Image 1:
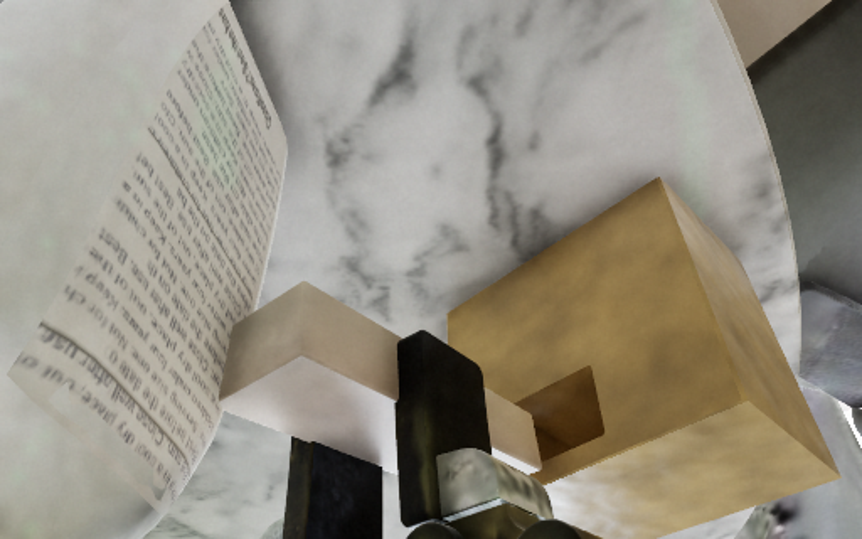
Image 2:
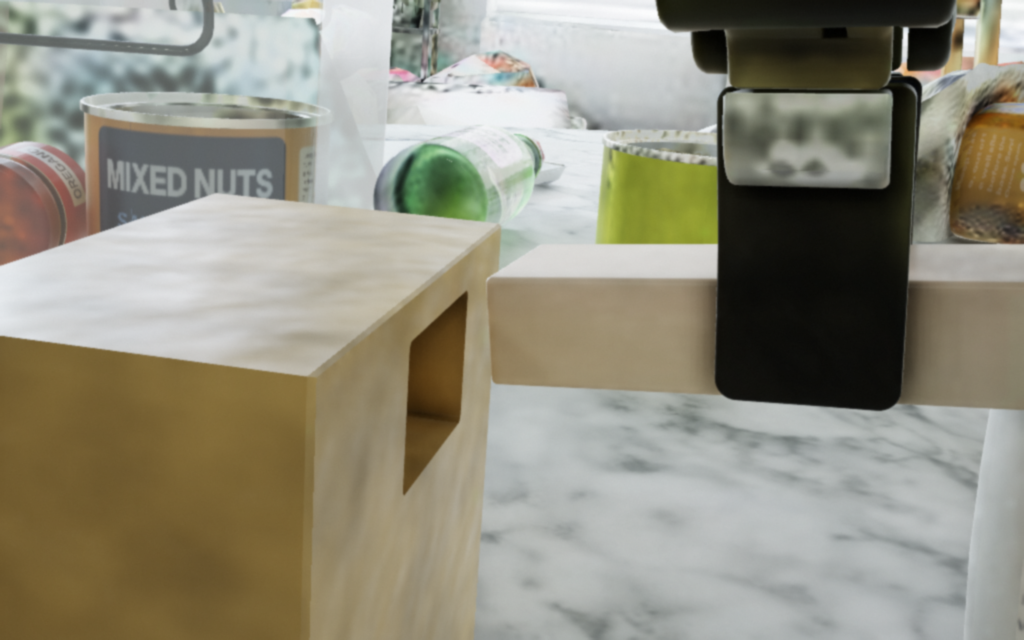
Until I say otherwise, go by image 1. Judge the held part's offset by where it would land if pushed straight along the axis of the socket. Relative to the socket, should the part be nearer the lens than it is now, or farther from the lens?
Nearer
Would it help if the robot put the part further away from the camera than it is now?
No
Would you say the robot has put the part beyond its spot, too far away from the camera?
Yes
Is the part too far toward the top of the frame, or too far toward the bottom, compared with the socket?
Too far toward the bottom
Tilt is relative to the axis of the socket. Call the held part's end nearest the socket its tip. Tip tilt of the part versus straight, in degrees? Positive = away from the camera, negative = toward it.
+9.7°
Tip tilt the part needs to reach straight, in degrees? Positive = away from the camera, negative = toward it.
-9.7°
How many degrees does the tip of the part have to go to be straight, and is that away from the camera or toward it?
9.7°, toward the camera
